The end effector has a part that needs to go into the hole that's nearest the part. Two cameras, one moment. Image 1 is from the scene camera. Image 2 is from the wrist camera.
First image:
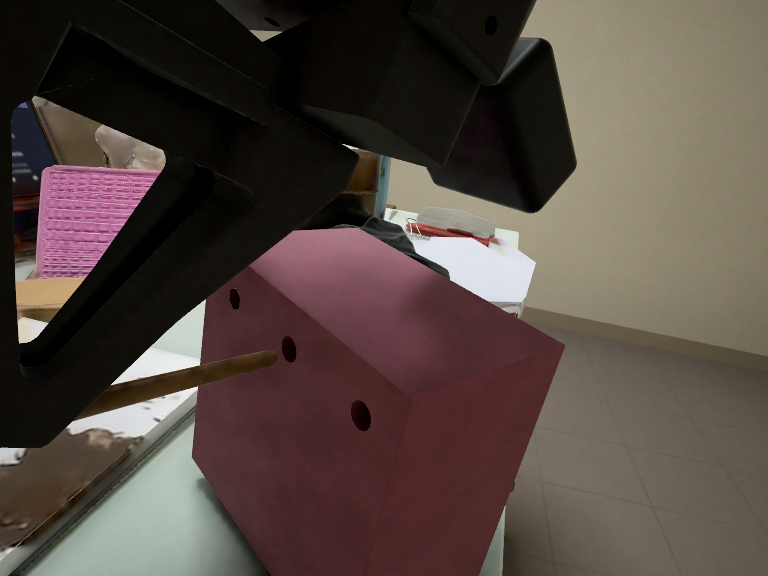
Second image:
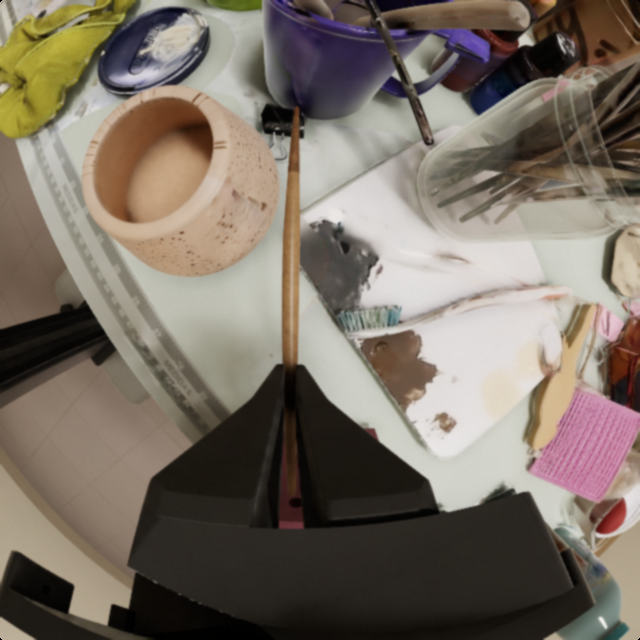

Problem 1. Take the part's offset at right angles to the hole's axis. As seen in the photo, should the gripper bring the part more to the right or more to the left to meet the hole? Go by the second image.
It should bring it more to the right.

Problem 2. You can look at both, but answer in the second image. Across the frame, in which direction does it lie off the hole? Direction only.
left

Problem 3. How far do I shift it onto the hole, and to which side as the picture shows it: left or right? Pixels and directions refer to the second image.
2 mm to the right

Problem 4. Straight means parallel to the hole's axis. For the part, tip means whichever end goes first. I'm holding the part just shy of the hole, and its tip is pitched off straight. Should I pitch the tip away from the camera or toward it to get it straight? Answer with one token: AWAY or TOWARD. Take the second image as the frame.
AWAY

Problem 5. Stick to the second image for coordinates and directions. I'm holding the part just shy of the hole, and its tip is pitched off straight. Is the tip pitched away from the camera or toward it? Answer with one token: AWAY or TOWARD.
TOWARD
